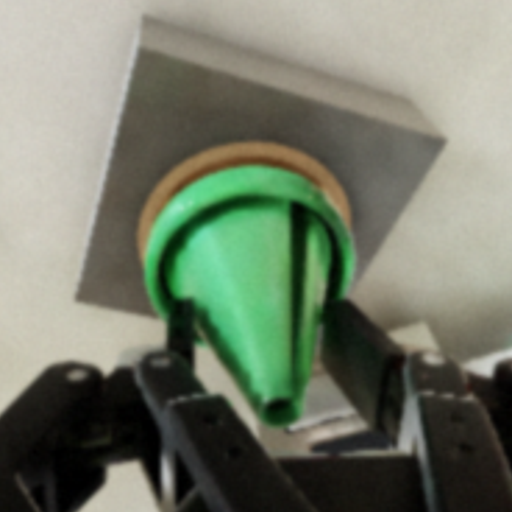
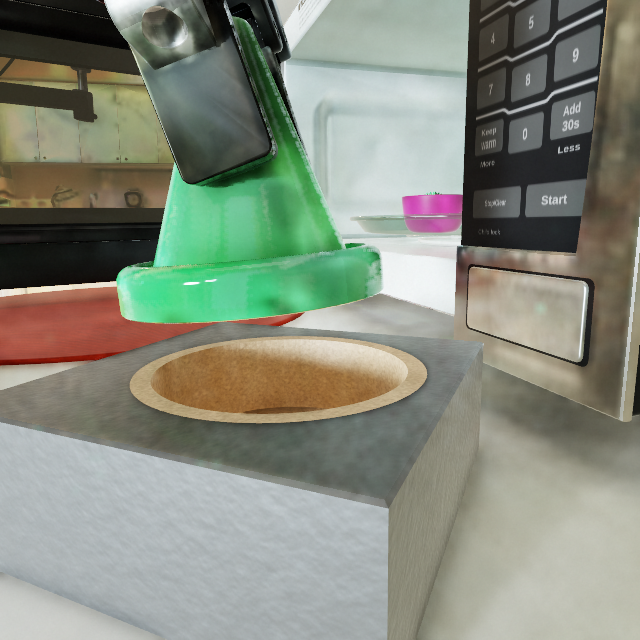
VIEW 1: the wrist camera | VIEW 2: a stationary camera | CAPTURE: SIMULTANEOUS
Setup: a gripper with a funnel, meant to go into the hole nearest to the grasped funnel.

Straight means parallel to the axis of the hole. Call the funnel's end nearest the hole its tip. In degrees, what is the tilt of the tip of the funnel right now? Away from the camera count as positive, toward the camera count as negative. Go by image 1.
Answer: +4°
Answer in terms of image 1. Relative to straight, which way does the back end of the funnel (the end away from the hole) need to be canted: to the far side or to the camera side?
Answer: Far side
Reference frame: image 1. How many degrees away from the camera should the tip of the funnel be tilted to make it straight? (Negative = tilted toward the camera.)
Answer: -4°
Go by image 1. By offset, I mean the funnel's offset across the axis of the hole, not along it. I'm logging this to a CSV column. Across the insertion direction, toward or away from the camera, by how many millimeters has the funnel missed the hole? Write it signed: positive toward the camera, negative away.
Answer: 6
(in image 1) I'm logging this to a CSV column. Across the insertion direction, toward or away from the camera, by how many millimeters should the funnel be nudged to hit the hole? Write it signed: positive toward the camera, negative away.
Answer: -6
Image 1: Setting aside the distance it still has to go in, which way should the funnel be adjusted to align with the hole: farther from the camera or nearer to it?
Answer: Farther
